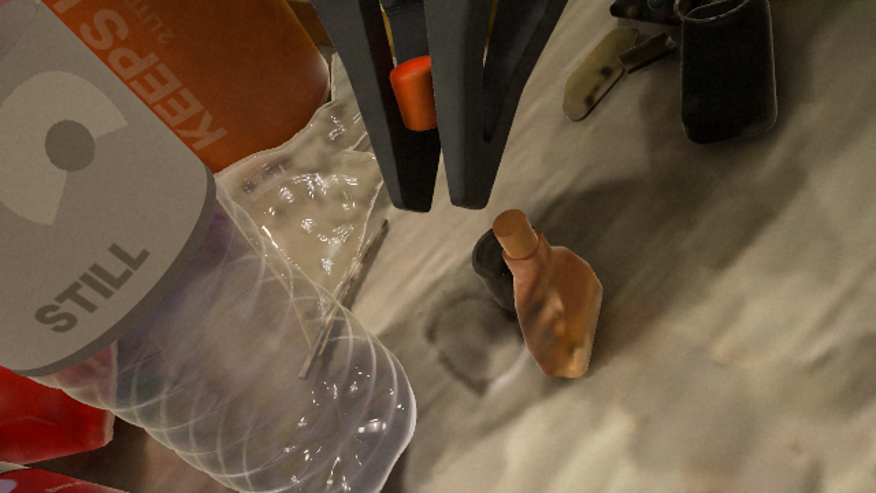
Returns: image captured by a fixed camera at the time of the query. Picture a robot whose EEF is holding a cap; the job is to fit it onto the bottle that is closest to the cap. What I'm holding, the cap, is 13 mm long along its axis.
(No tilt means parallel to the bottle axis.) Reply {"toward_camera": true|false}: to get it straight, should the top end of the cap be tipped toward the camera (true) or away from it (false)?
{"toward_camera": true}
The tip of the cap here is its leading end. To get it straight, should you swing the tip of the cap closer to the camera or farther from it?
farther
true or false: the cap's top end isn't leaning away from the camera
false
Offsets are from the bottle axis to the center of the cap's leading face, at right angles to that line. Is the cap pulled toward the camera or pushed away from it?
pushed
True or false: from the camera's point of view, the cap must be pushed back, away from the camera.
False
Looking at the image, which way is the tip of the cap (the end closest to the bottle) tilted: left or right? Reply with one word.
left
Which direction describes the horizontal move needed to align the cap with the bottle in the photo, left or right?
Right
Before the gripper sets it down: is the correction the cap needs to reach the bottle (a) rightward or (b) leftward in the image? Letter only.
a
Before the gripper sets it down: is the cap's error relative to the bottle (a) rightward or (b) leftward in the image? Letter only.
b
